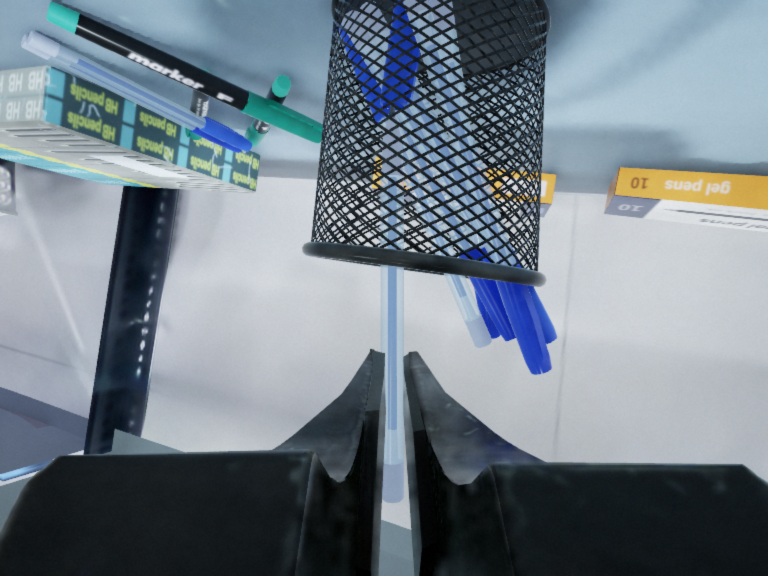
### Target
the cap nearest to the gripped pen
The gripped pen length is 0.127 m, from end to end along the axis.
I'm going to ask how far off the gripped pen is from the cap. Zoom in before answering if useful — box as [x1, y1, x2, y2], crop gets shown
[350, 30, 450, 130]
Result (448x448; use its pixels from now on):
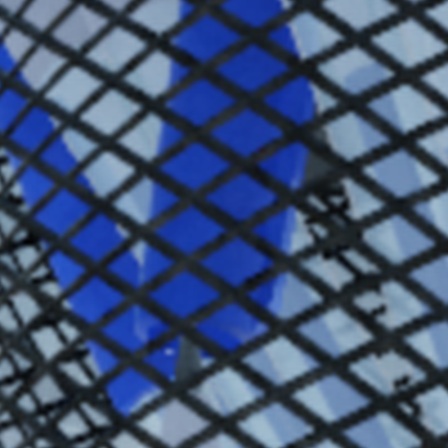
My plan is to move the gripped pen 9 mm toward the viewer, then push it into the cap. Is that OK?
Not yet. That move goes the wrong way. Tilt the gripped pen's rear end 8 degrees to the left and 4 degrees away from the viewer, pivoting on its leading end. Move the gripped pen 9 mm away from the viewer. Then guide it straight in.
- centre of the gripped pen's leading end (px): (189, 317)
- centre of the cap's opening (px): (194, 340)
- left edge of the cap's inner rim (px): (145, 332)
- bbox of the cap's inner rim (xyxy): [146, 321, 243, 358]
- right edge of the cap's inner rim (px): (244, 347)
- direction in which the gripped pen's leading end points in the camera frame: [0.00, -1.00, 0.02]
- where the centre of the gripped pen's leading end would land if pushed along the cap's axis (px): (192, 293)
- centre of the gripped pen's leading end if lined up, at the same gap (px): (191, 362)
